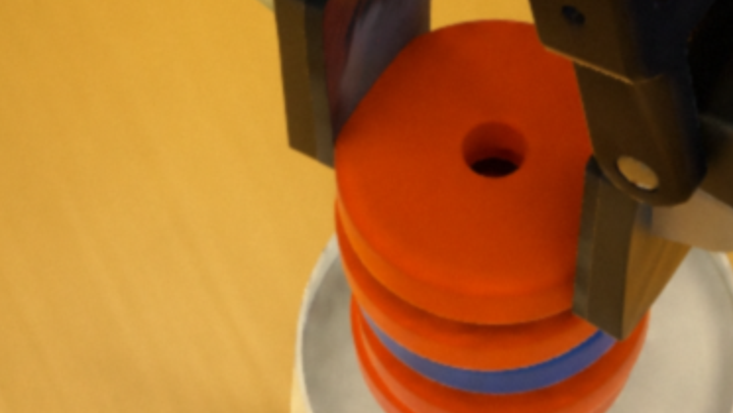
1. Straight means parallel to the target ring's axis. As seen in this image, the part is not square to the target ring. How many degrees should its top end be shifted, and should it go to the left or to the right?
2 degrees, to the left
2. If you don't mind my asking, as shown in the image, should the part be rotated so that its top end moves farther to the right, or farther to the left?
Its top end should move 2° farther to the left.
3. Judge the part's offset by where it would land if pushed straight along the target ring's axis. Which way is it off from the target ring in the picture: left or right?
Right
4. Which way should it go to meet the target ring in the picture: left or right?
Left
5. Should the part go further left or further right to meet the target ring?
left
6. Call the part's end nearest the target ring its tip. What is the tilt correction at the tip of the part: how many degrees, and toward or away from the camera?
4° away from the camera
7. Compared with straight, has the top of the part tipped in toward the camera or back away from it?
It has tipped 4 degrees back away from the camera.
